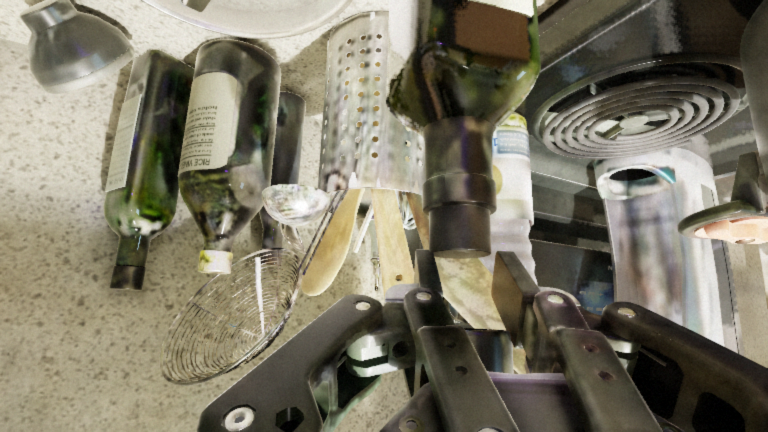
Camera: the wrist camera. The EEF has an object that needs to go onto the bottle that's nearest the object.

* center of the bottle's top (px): (459, 254)
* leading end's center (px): (469, 329)
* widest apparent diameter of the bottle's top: 62 px
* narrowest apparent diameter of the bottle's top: 9 px
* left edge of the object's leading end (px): (429, 327)
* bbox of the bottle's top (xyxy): [429, 249, 491, 258]
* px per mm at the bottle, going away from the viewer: 0.4
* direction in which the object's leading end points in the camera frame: [0.03, -0.97, 0.24]
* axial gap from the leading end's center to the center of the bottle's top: 29 mm
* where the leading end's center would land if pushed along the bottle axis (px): (467, 252)
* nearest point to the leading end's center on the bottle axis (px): (461, 328)
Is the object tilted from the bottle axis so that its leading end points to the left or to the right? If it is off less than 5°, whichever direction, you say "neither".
neither
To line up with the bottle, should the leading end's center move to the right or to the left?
left
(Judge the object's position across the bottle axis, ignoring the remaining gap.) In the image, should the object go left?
Yes
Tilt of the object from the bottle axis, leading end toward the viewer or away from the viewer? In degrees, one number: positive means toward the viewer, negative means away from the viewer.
0
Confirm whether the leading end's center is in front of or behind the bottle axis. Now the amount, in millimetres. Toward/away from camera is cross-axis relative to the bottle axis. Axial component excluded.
Unclear from this view: somewhere between 13 mm in front and 2 mm in front. I'd look again from closer, or from another side.
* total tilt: 1°
